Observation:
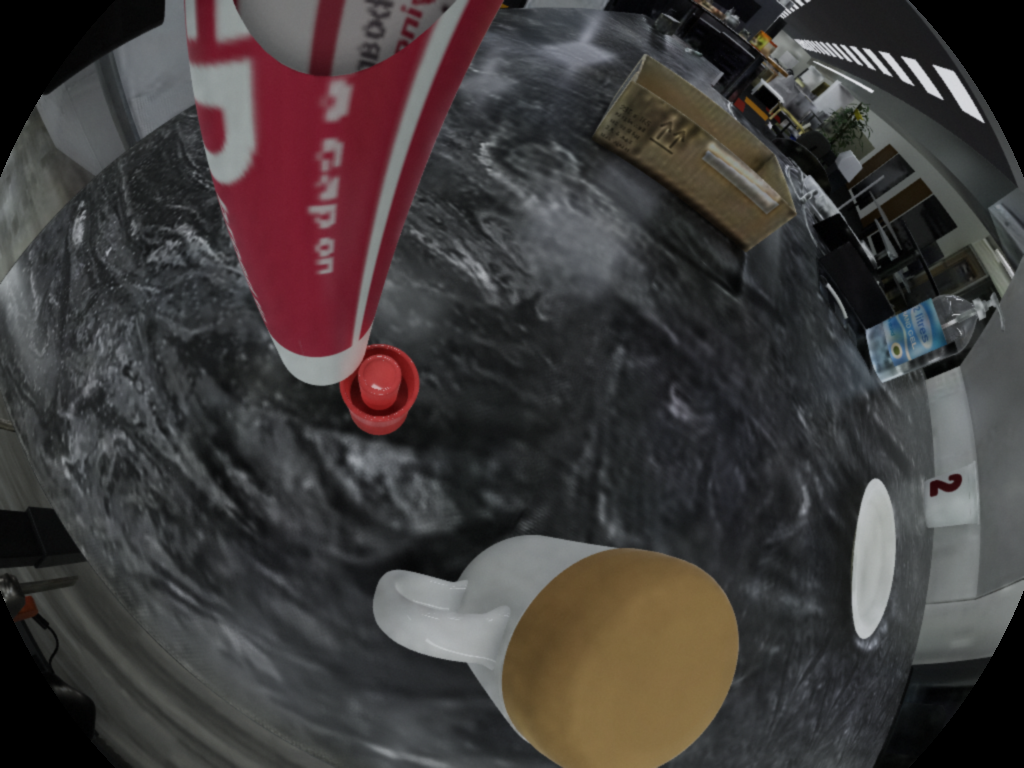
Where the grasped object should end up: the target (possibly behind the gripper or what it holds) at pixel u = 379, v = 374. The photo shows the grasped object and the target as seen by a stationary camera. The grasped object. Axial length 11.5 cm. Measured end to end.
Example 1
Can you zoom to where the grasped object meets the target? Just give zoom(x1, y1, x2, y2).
zoom(220, 150, 490, 420)
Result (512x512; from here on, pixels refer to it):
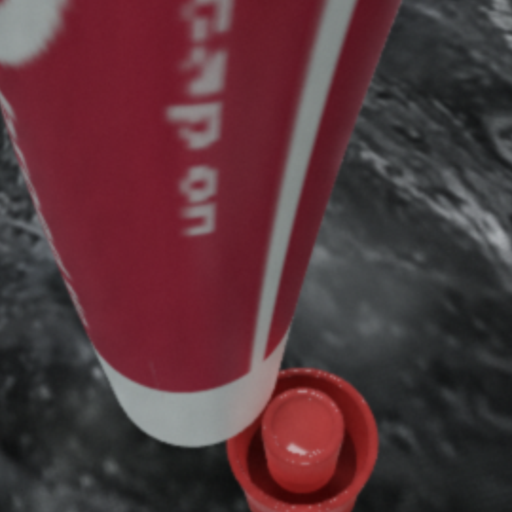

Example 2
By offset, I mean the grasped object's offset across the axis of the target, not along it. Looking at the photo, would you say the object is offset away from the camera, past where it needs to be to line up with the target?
Yes

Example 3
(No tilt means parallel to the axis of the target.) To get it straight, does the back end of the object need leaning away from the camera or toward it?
Away from the camera

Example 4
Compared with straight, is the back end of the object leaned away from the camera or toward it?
Toward the camera

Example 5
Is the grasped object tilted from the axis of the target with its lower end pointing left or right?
left

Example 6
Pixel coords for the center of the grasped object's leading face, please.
(194, 364)

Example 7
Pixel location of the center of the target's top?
(302, 425)

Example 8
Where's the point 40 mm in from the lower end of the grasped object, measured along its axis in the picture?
(184, 106)

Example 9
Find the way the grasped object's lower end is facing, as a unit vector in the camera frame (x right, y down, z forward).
[-0.43, 0.22, 0.88]

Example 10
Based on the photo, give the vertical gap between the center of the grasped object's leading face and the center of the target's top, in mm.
12.1 mm

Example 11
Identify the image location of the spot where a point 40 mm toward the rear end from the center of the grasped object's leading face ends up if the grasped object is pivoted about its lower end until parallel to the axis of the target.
(128, 55)

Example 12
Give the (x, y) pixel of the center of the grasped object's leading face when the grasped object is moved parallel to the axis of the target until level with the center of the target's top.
(207, 407)
